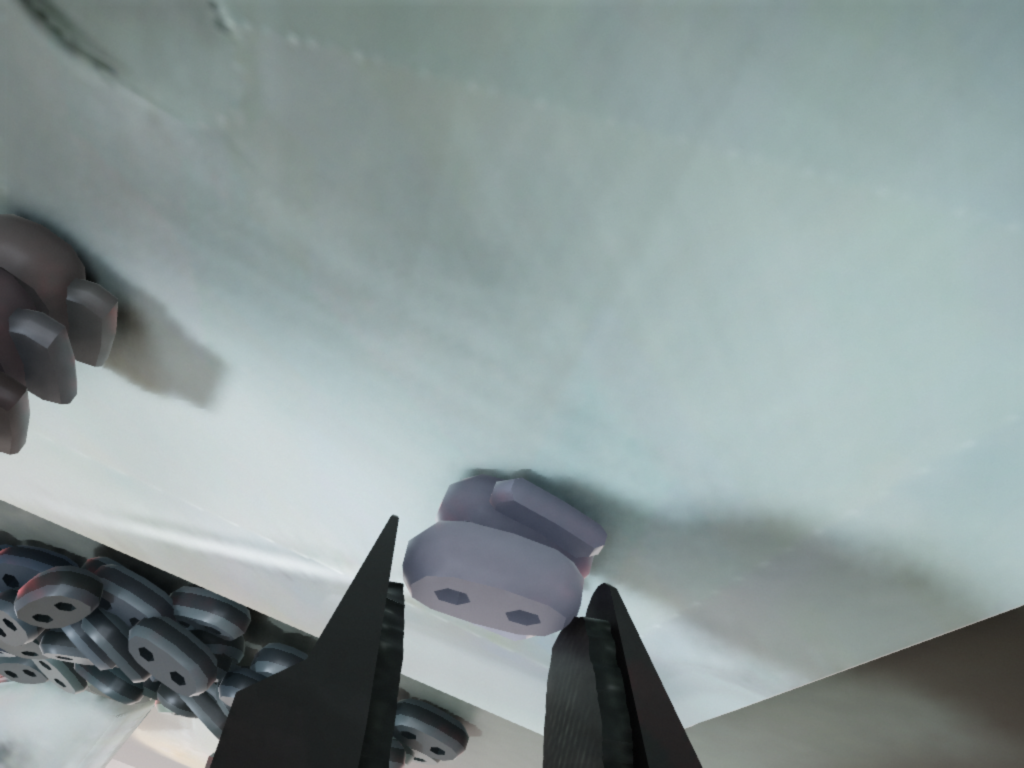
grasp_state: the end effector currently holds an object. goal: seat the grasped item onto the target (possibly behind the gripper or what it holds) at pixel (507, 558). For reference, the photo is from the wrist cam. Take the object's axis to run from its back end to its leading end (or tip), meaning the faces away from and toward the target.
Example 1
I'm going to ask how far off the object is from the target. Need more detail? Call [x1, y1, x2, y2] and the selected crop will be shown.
[370, 400, 660, 690]
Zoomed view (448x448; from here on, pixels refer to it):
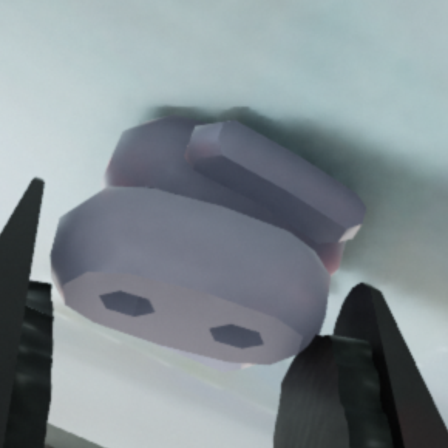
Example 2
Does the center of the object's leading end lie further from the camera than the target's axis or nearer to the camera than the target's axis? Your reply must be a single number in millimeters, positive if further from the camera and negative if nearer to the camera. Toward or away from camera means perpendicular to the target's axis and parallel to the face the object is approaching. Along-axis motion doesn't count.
-6.5
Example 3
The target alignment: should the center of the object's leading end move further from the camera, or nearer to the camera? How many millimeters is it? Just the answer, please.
further, 6.5 mm
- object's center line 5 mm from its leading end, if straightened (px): x=178, y=292
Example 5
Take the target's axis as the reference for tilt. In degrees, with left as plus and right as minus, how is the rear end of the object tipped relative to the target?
-7.7°
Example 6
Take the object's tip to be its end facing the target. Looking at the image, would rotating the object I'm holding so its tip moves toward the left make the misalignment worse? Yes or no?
Yes
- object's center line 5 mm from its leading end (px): x=187, y=293
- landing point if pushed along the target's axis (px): x=208, y=208
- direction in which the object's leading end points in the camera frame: [0.16, -0.79, 0.60]
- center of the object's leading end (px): x=198, y=236
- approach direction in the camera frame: [0.29, -0.76, 0.58]
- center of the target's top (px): x=212, y=245
